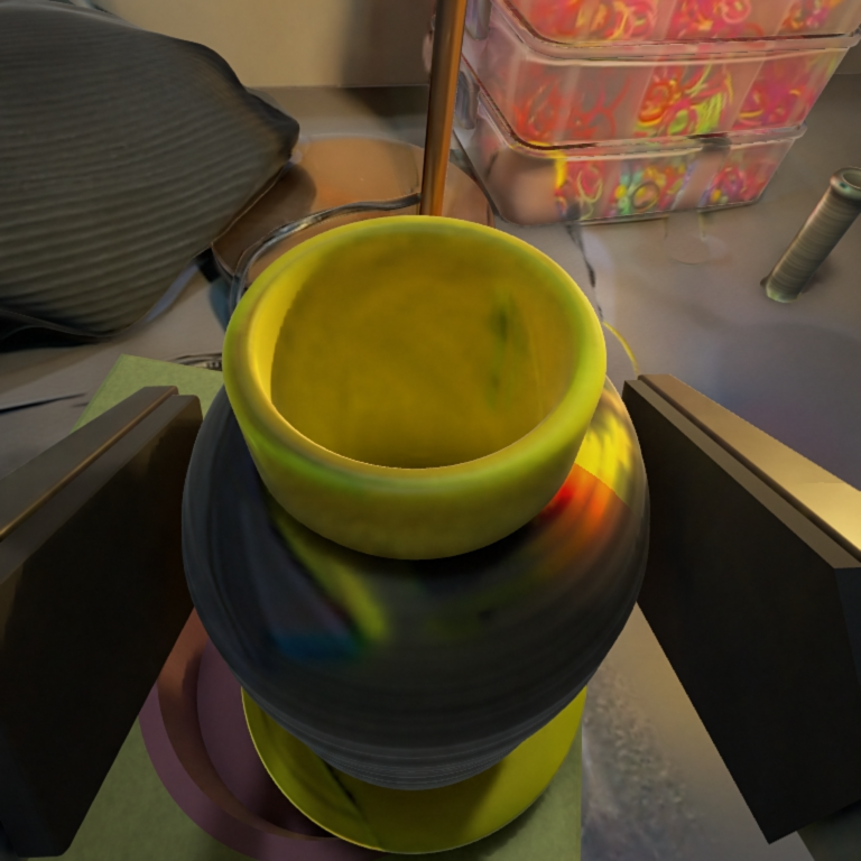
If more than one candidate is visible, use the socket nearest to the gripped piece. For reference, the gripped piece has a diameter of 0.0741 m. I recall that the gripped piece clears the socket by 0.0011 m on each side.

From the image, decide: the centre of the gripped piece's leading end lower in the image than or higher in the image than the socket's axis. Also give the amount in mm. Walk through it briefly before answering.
Bottom at [415, 641], socket at [338, 630]
Gap along the axis ≈ 3.5 mm
Pushed straight in, it lands at [414, 645]
Its miss has a component of 13.7 px down in the image
Scale that way ≈ 4.62 px/mm
Offset = 13.7 / 4.62 = 3.0 mm
Final answer: lower, 3.0 mm
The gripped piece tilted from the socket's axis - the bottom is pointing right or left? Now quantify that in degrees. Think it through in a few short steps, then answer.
Bottom at [415, 641]
50 mm back along its center line: [408, 554]
If it were straight, that would be at [433, 550]
The difference has a component of 25.4 px left
At about 6.88 px/mm, that's 25.4 / 6.88 = 3.7 mm
Its back end leans asin(3.7 / 50) = 4° that way, so its bottom points right
Final answer: right, 4°
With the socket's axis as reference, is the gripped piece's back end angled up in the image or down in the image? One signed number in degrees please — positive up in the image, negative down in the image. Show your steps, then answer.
Bottom at [415, 641]
50 mm back along its center line: [408, 554]
If it were straight, that would be at [433, 550]
The difference has a component of 4.7 px down in the image
At about 6.51 px/mm, that's 4.7 / 6.51 = 0.7 mm
Its back end leans asin(0.7 / 50) = 1° that way, so its bottom points up in the image
Final answer: -1
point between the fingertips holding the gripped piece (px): [411, 467]
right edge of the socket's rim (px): [506, 634]
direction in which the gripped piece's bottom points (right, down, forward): [0.00, 0.56, 0.83]
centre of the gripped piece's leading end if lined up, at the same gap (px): [337, 625]
